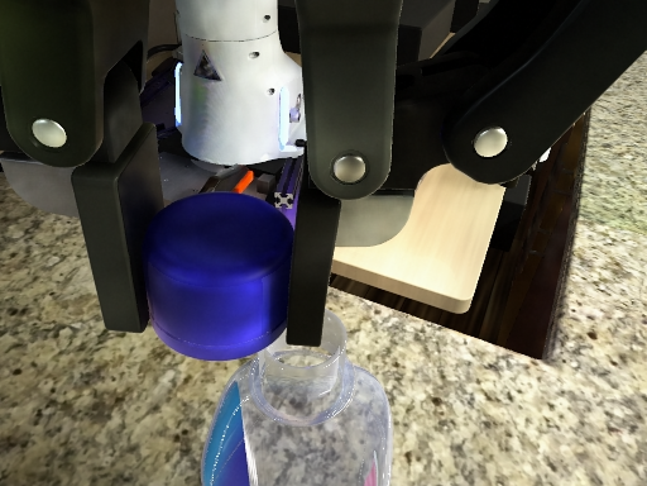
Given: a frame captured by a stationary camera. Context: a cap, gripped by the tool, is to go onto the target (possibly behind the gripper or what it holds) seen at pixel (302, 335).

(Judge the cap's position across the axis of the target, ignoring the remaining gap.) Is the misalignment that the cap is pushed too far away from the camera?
No
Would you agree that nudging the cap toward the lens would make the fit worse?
Yes
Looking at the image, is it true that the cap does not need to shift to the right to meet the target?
No
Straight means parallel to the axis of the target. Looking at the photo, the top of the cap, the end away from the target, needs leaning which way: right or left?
left
